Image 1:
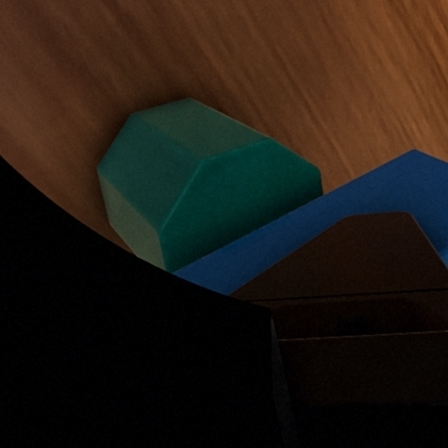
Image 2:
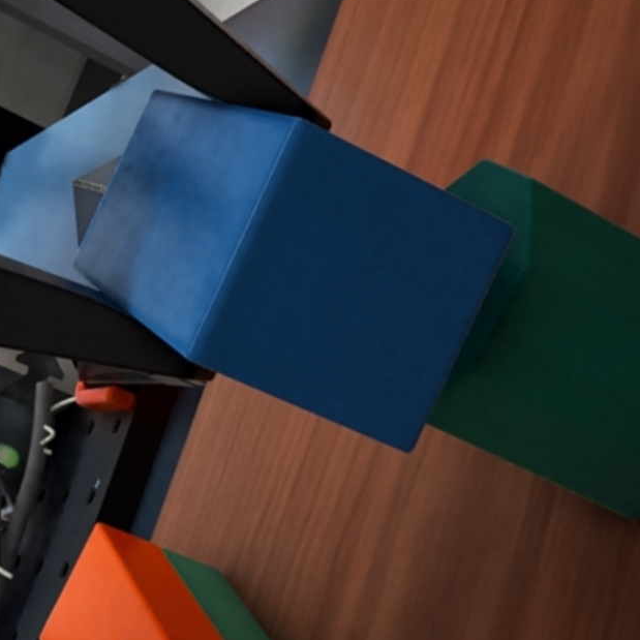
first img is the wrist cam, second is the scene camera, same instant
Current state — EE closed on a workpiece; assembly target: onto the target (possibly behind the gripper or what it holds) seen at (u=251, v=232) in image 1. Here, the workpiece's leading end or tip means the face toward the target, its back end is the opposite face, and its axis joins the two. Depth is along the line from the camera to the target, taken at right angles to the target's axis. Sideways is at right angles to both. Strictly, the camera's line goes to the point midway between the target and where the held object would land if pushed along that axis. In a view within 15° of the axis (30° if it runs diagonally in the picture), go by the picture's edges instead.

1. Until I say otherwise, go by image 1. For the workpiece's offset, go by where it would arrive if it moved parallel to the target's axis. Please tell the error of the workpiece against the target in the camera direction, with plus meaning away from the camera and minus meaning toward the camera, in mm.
+7.3 mm
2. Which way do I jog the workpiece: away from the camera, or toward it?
toward
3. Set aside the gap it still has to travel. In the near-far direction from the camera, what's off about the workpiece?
It's too far from the camera.
